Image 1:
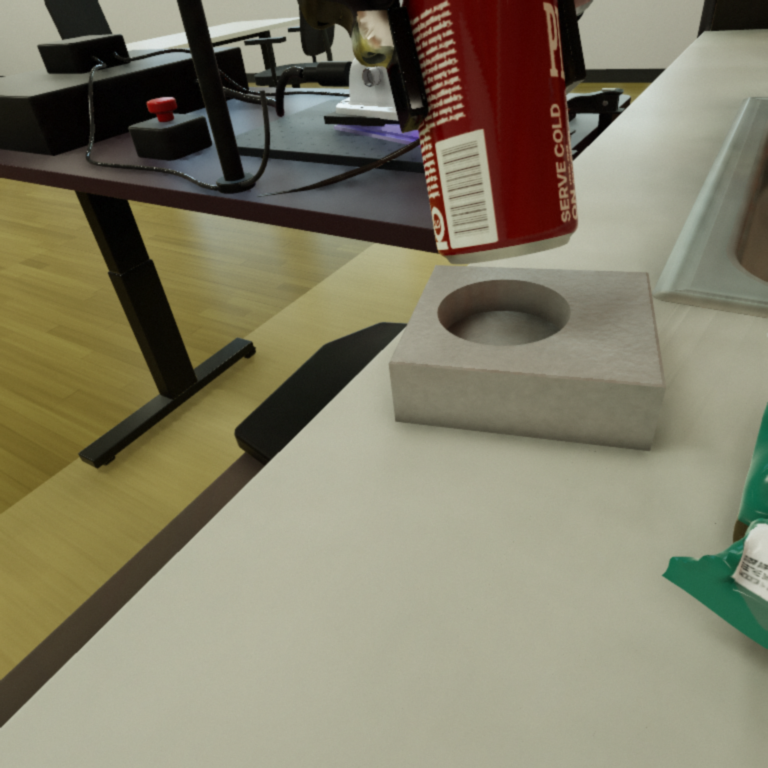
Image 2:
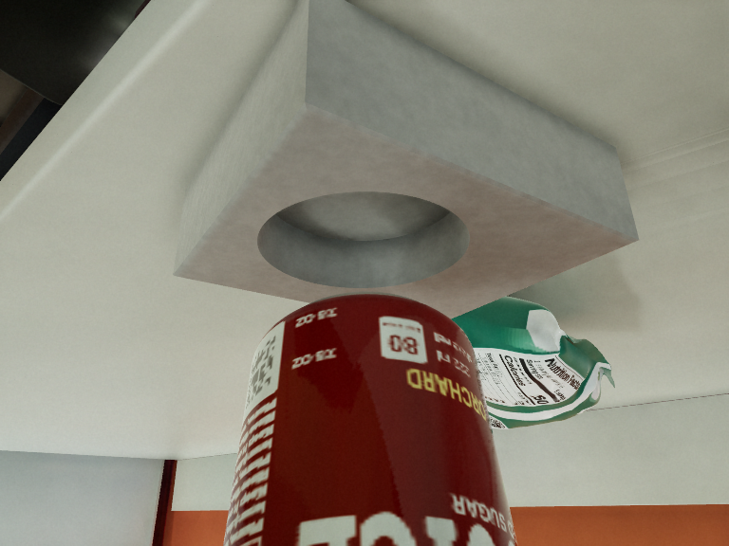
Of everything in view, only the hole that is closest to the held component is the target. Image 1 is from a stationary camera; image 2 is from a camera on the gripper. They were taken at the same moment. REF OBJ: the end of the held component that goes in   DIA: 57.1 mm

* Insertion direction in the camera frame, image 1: [0.10, 0.79, 0.60]
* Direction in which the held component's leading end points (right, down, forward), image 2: [-0.03, -0.69, 0.72]
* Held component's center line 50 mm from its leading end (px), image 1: [491, 125]
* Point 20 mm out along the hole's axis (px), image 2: [364, 315]
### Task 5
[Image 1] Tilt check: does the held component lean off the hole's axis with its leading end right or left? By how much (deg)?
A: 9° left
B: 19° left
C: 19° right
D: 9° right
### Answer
D
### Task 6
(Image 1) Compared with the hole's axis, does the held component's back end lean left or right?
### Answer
Left
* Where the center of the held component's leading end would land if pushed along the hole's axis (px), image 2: [362, 255]
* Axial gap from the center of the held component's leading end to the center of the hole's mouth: 2.90 cm
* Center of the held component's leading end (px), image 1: [507, 253]
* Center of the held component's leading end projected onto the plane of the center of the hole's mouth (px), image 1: [505, 314]
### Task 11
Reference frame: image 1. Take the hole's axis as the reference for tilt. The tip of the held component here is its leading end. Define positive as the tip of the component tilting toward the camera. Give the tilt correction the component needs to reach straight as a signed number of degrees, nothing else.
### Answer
-20
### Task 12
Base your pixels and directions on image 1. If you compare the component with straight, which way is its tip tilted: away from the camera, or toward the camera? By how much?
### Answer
Toward the camera, 20 degrees
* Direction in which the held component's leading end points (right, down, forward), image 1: [0.18, 0.95, 0.26]
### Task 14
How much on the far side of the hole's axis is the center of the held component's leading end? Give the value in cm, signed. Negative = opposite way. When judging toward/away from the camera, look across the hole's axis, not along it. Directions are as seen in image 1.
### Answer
-0.38
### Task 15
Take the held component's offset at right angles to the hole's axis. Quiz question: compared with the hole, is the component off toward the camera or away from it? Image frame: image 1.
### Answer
Toward it
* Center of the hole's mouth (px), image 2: [363, 248]
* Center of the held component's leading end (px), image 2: [363, 352]
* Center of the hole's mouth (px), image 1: [502, 309]
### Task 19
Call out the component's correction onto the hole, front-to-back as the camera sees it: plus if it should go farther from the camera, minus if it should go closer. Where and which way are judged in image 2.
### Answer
-4.1 mm
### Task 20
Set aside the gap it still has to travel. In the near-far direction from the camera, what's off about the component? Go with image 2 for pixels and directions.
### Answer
It's too far from the camera.
